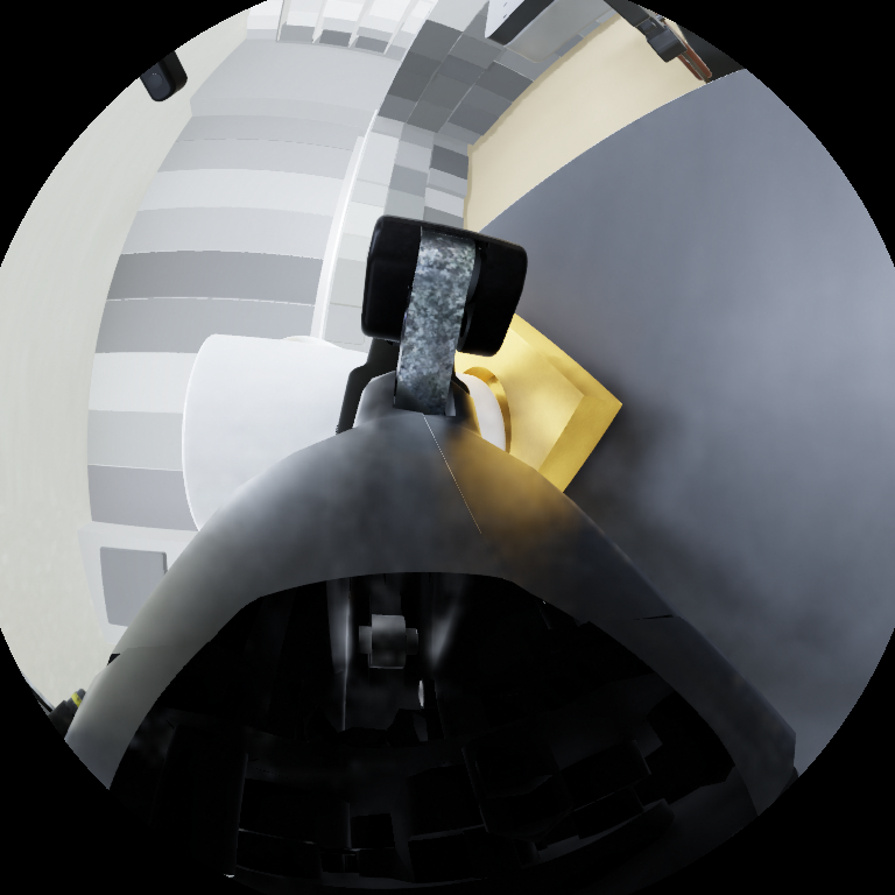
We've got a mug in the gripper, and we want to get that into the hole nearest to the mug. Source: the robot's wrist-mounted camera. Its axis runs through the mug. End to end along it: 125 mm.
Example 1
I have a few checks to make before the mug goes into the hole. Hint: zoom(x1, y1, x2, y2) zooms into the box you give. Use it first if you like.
zoom(140, 160, 630, 650)
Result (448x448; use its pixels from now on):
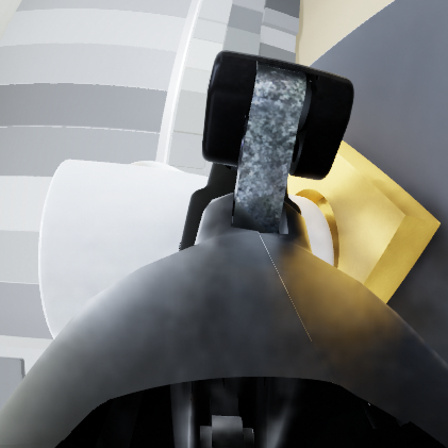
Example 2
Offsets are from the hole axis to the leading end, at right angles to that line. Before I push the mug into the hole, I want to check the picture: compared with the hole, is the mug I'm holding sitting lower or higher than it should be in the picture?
lower
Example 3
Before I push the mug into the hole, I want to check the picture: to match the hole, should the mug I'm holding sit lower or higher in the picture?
higher
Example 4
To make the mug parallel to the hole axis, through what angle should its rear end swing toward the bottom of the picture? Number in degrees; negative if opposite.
-1
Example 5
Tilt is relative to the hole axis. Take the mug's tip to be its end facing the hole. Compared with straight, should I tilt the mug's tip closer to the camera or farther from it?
Closer to the camera.
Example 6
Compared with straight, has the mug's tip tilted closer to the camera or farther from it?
Farther from the camera.
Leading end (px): (297, 258)
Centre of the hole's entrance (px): (300, 252)
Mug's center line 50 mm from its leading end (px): (212, 256)
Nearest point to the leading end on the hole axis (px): (296, 252)
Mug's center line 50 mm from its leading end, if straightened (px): (211, 253)
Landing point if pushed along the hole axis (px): (301, 258)
